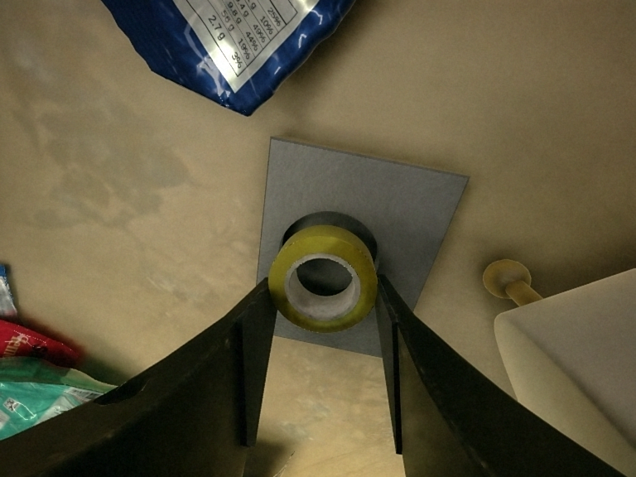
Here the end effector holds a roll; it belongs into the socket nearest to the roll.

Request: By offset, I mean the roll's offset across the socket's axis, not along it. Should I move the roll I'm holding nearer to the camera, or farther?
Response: I should move it nearer.
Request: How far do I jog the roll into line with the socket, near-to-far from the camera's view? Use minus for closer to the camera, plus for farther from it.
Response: -2 mm
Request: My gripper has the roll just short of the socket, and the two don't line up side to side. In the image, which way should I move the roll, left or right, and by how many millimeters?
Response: Right, 1 mm
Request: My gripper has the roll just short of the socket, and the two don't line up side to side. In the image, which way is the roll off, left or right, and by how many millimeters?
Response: Left, 1 mm
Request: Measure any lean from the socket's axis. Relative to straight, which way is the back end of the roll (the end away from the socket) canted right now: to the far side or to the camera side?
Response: Camera side
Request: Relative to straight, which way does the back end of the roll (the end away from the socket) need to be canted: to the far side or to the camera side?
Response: Far side
